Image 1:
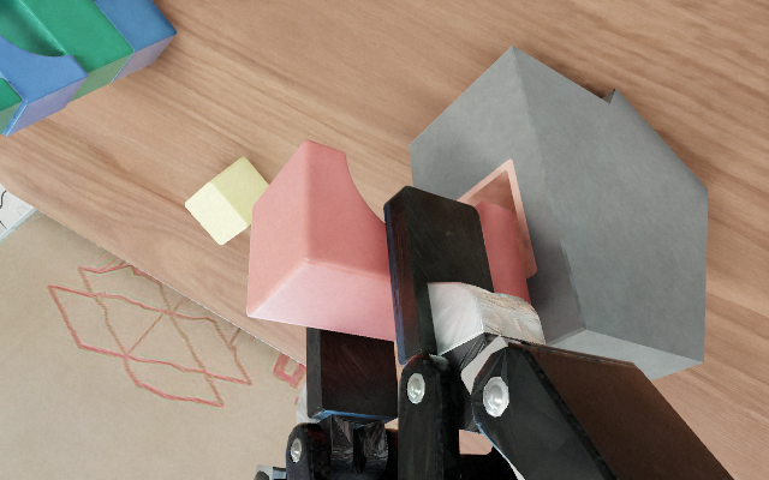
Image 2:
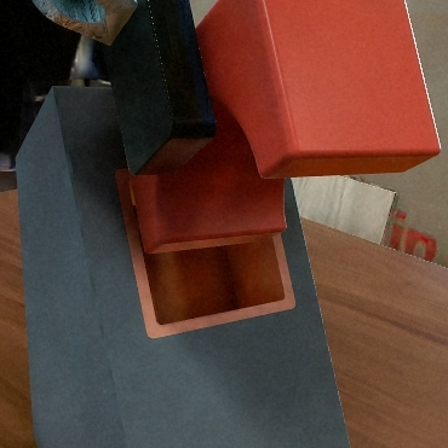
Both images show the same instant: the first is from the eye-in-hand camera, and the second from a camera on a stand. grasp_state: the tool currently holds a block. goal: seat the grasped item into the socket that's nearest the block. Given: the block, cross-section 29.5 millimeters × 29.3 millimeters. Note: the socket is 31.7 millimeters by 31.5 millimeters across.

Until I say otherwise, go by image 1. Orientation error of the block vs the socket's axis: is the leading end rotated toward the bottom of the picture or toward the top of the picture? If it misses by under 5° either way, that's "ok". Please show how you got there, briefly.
Leading end at [483, 282]
50 mm back along its center line: [315, 239]
If it were straight, that would be at [317, 232]
The difference has a component of 7.4 px toward the bottom of the picture
At about 4.5 px/mm, that's 7.4 / 4.5 = 1.6 mm
Its back end leans asin(1.6 / 50) = 2° that way, so its leading end points toward the top of the picture
So: ok
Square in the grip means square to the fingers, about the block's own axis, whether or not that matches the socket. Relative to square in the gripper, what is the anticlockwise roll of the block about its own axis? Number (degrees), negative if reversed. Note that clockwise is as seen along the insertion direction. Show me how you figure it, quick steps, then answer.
Across its leading end, its midline runs from [475, 234] to [492, 334]
Square in the fingers, that would run from [474, 235] to [493, 334]
So it's rolled about 1° clockwise
So: -1
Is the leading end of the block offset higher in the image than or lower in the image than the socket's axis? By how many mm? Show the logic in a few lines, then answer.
Leading end at [483, 282], socket at [476, 243]
Gap along the axis ≈ 1.4 mm
Pushed straight in, it lands at [487, 283]
Its miss has a component of 34.5 px toward the bottom of the picture
Scale that way ≈ 3.66 px/mm
Offset = 34.5 / 3.66 = 9.4 mm
So: lower, 9.4 mm
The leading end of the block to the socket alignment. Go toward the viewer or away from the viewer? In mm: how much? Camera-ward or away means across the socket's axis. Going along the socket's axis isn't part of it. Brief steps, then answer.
Image 1: leading end at [483, 282], socket at [476, 243]
Image 2: leading end at [195, 184], socket at [211, 242]
Let g be the gap along the axis, d the offset away from image 1's camera, and s the offset downward in image 1
s ≈ 9.4 mm
In image 1 it looks -5.1 mm out along the axis: 0.78 g + 0.63 d - 0.02 s = -5.1
In image 2 it looks -13.1 mm across the axis (down is positive): 0.84 d - 0.55 s = -13.1
Solving: g = 1.3 mm, d = -9.4 mm
So: away, 9.4 mm
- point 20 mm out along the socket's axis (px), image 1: [420, 224]
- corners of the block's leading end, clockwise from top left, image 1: [442, 257], [512, 208], [535, 313], [455, 353]
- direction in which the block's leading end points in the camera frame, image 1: [0.83, 0.23, 0.51]
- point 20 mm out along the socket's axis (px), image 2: [251, 222]
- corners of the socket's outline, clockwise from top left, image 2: [127, 178], [258, 170], [286, 300], [157, 325]
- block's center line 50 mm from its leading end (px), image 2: [319, 89]
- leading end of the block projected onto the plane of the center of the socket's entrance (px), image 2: [193, 185]
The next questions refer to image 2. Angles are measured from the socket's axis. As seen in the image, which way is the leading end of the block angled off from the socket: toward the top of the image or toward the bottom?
bottom
